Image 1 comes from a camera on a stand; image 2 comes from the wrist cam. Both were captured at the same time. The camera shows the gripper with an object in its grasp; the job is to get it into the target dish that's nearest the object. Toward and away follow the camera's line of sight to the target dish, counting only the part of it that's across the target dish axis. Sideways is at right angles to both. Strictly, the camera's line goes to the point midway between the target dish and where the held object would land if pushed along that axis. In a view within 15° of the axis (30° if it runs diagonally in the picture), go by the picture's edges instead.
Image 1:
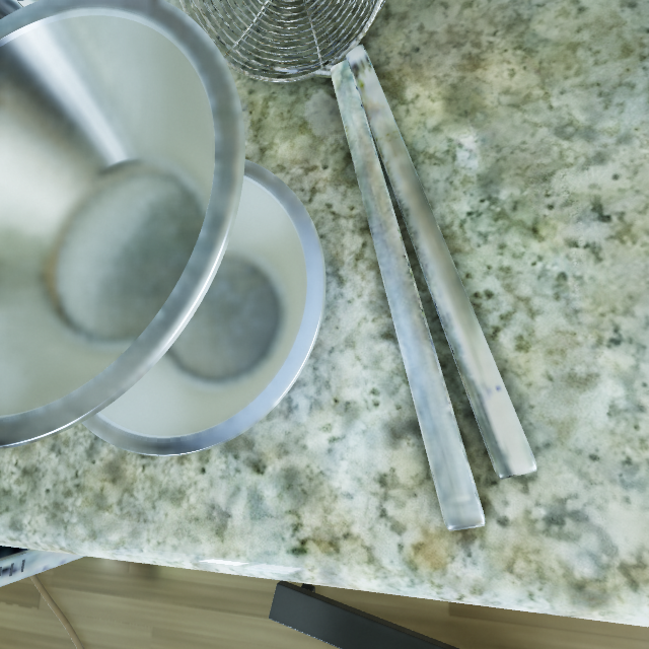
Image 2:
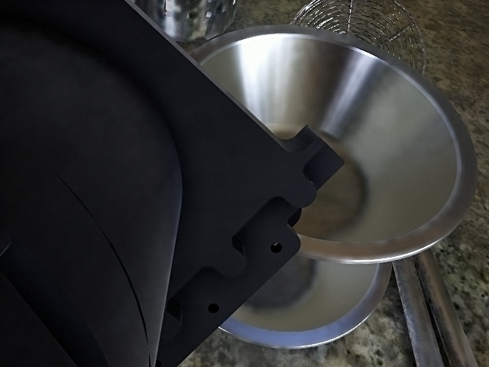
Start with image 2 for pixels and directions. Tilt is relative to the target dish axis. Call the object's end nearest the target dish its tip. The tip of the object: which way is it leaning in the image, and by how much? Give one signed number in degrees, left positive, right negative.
-2°
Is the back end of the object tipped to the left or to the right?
left
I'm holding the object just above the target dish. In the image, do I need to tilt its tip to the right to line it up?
No
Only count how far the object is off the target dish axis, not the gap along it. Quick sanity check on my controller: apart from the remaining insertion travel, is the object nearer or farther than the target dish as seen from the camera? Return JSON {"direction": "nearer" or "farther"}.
{"direction": "farther"}
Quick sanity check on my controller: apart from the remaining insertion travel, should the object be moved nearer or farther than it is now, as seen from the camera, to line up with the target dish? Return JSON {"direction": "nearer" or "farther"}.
{"direction": "nearer"}
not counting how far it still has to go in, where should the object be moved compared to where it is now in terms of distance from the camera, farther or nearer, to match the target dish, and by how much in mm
nearer, 6.5 mm
